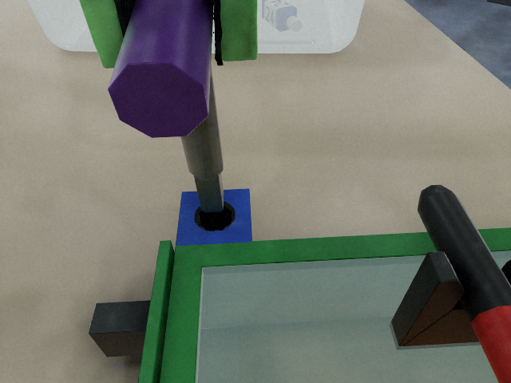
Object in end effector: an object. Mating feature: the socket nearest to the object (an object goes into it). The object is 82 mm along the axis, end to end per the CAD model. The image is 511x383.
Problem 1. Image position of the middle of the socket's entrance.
[214, 215]
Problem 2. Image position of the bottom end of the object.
[213, 205]
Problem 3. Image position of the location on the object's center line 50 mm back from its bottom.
[193, 95]
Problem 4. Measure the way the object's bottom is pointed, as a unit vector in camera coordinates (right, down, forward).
[0.02, 0.62, 0.78]
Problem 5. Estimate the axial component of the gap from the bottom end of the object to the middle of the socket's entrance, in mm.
7.4 mm
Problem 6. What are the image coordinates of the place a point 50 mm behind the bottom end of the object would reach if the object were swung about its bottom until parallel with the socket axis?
[195, 84]
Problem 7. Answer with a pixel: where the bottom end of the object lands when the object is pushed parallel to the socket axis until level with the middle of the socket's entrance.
[215, 218]
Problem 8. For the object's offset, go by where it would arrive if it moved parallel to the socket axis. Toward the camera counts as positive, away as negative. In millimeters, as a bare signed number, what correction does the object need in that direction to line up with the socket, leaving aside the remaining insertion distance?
-1.7
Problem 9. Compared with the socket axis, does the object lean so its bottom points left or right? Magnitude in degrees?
Right, 1°
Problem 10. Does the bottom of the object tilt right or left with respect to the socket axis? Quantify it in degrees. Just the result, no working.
Right, 1°
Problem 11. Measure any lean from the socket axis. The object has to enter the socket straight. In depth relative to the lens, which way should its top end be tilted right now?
Away from the lens
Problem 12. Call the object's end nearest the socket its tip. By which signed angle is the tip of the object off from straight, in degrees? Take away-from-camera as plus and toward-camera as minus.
+6°
